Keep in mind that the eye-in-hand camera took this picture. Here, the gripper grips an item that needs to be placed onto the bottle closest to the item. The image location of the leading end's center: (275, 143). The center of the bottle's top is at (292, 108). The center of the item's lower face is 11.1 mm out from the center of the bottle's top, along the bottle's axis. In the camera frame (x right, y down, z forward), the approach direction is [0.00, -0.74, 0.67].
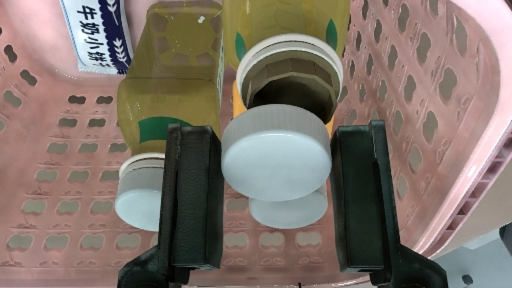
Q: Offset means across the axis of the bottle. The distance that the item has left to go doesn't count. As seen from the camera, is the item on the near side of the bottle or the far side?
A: far
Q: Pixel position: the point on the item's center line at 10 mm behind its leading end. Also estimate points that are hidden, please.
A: (276, 165)
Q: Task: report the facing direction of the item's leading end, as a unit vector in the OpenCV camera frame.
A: [0.01, -0.73, 0.68]
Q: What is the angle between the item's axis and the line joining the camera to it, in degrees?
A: 47 deg
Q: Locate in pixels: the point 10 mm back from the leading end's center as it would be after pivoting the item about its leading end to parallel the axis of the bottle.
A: (276, 165)
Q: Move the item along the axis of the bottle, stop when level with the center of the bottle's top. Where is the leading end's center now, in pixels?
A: (274, 122)
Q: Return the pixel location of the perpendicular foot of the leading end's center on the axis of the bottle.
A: (294, 129)
